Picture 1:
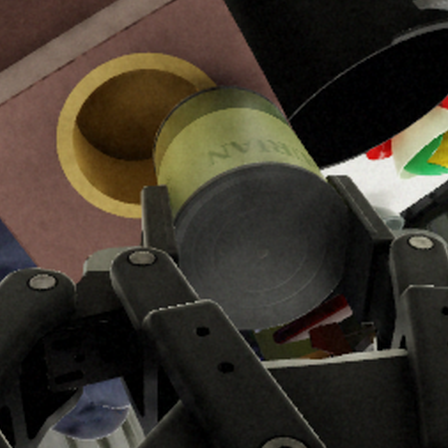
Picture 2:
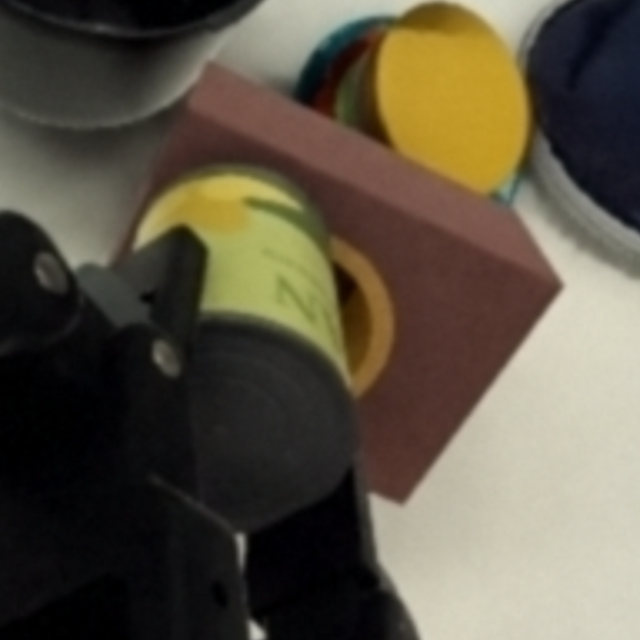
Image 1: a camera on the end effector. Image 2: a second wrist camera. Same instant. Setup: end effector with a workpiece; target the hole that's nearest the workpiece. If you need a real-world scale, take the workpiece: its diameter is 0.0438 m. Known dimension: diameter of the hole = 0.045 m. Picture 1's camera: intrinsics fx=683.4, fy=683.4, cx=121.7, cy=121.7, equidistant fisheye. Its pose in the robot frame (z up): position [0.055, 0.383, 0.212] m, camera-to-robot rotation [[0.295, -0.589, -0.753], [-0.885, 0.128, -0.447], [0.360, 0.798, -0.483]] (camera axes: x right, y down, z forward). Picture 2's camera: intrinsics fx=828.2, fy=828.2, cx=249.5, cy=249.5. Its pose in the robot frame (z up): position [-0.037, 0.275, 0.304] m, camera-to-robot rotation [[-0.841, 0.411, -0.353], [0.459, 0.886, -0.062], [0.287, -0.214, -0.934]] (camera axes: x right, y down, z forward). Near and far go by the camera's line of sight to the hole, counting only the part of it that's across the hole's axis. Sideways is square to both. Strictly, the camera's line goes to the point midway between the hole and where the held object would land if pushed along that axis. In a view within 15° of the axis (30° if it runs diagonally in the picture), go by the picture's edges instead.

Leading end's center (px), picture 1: (223, 153)
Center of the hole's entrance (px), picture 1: (145, 139)
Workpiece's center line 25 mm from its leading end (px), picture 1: (236, 187)
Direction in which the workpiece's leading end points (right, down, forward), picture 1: [-0.01, -0.33, 0.94]
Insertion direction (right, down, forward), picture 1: [-0.07, -0.33, 0.94]
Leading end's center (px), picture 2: (232, 254)
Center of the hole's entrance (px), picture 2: (277, 329)
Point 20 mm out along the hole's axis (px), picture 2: (276, 375)
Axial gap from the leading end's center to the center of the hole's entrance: 0.49 cm
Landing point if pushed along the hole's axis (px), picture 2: (233, 245)
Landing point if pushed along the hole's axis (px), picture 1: (220, 147)
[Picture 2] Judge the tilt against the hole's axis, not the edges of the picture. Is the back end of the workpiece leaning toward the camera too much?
No
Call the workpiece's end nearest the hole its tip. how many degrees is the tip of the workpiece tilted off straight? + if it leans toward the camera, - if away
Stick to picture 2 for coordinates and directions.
+2.8°
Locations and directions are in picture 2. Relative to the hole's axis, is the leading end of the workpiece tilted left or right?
Left
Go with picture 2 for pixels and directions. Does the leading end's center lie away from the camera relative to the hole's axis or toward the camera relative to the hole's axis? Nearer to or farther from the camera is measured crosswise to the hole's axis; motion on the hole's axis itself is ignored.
Toward
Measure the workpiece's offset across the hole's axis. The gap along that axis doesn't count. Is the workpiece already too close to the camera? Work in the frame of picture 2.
Yes
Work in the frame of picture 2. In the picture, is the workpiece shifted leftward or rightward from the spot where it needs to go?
It's shifted leftward.
